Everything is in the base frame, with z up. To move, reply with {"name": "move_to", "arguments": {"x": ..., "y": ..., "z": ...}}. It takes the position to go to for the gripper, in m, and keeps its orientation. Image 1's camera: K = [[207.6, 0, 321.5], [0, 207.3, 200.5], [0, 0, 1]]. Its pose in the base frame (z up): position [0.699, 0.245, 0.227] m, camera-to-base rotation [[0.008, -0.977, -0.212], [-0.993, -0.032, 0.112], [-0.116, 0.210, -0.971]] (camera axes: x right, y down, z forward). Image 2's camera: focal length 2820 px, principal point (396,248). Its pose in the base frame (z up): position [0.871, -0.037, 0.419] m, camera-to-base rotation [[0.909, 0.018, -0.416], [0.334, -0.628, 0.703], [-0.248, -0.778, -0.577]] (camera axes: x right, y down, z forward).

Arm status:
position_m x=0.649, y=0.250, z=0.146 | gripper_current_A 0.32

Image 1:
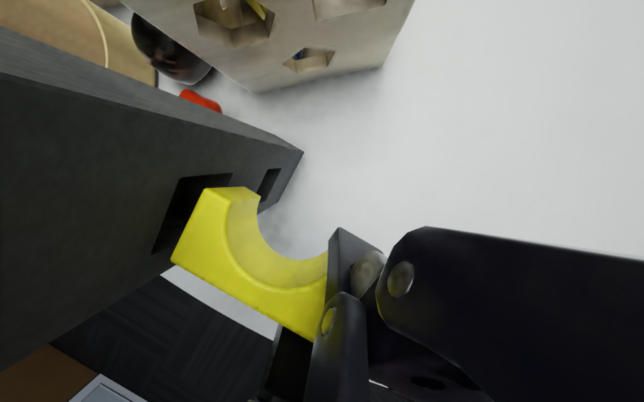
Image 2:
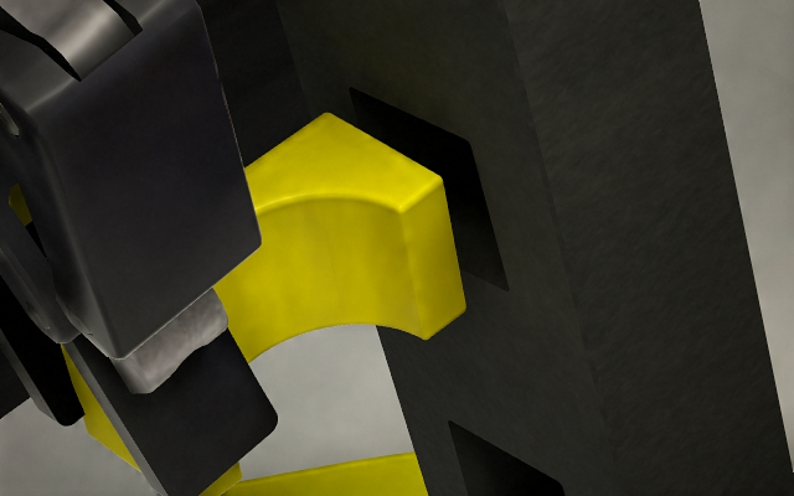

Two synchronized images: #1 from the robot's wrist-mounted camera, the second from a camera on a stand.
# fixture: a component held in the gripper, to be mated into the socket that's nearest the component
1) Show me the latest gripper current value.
0.32 A
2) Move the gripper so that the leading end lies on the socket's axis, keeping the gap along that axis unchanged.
{"name": "move_to", "arguments": {"x": 0.649, "y": 0.250, "z": 0.146}}
